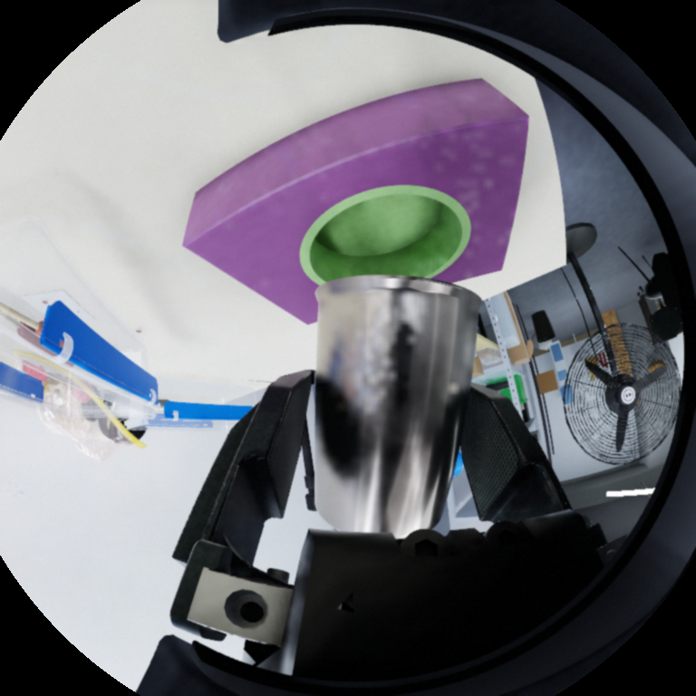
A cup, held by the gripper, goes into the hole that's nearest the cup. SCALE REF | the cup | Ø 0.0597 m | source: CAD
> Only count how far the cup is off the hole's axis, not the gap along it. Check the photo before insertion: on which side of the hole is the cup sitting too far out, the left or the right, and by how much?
The left, 1 mm
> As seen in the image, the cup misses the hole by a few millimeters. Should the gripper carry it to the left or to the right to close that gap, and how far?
To the right, 1 mm
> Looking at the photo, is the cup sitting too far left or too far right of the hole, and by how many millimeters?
Too far left, 1 mm
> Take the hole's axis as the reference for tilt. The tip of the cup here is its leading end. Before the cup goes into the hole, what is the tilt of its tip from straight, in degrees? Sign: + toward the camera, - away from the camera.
+11°
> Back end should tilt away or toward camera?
toward
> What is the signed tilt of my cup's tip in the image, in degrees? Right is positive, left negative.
17°
